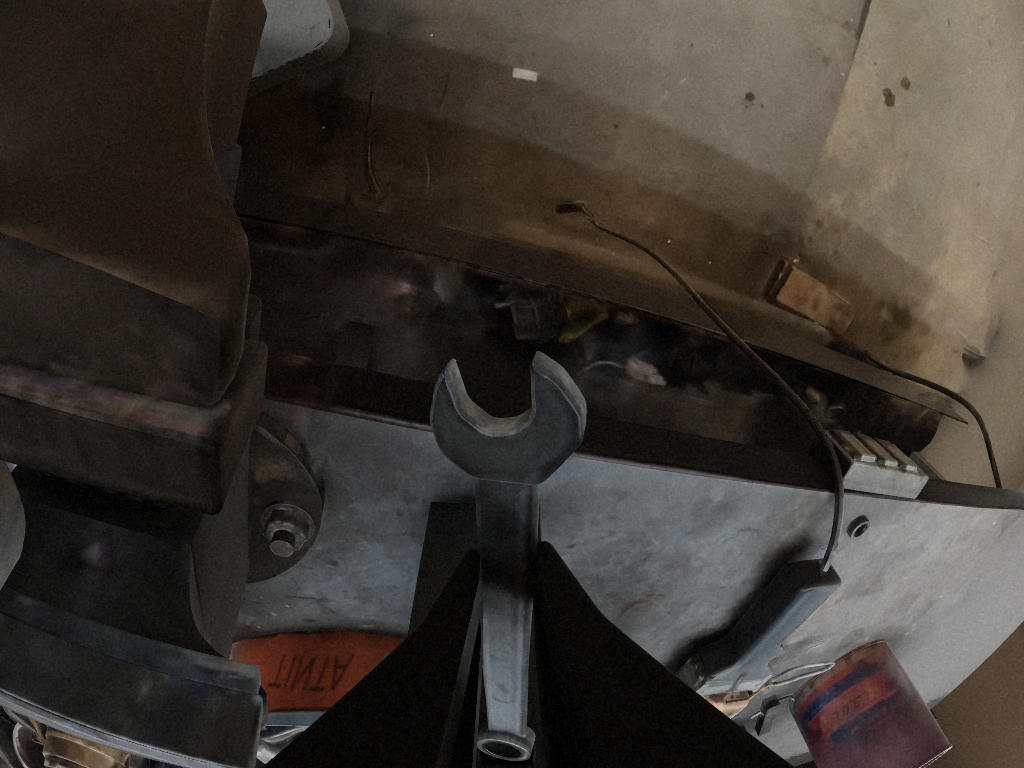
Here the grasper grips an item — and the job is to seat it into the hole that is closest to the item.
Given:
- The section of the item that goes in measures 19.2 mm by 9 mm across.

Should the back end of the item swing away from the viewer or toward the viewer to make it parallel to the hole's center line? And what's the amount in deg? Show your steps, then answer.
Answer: If it were straight, the item would be seen about 20° from end-on
It's seen about 21° from end-on
Its back end leans 21 - 20 = 1° away from the viewer, so its leading end points toward the viewer
So: toward, 1°
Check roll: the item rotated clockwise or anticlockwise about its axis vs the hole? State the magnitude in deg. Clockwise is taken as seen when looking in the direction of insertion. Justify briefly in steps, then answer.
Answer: Across its leading end, its midline runs from (492, 746) to (519, 752)
Matched to the hole, that would run from (491, 749) to (519, 749)
So it's rolled about 13° clockwise
So: clockwise, 13°
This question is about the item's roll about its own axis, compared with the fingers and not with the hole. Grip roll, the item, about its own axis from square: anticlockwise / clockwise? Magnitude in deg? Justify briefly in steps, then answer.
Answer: Across its leading end, its midline runs from (492, 746) to (519, 752)
Square in the fingers, that would run from (491, 749) to (519, 749)
So it's rolled about 15° clockwise
So: clockwise, 15°
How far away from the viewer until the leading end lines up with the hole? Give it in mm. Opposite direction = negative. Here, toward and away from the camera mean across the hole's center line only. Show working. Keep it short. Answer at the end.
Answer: Leading end at (505, 749), hole at (506, 752)
Gap along the axis ≈ 3.5 mm
Pushed straight in, it lands at (505, 752)
Its miss has a component of 0.3 px toward the viewer
Scale that way ≈ 2.38 px/mm
Offset = 0.3 / 2.38 = 0.1 mm
So: 0.1
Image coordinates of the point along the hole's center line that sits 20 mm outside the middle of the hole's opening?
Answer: (506, 733)
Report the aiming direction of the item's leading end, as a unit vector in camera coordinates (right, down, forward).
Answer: [-0.01, 0.87, 0.50]
